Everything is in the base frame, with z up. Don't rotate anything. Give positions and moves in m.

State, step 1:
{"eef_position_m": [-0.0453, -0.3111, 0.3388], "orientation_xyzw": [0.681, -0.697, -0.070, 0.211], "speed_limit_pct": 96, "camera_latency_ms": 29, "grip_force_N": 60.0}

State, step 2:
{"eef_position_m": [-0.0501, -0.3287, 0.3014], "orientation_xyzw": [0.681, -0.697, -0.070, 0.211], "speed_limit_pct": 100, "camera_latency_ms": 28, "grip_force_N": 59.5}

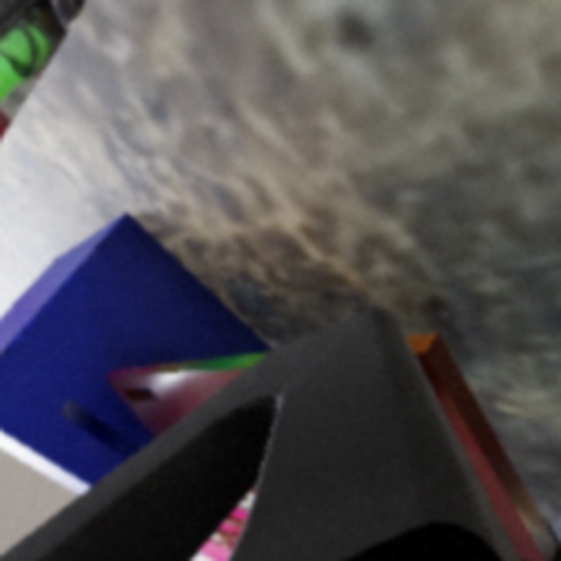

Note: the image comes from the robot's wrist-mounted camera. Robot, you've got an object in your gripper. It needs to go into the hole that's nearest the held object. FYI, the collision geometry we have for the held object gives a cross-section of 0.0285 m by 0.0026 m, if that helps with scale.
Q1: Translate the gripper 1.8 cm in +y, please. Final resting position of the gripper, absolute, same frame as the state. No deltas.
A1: [-0.0501, -0.3107, 0.3014]
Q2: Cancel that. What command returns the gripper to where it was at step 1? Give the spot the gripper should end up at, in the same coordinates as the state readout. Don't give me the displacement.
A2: [-0.0453, -0.3111, 0.3388]
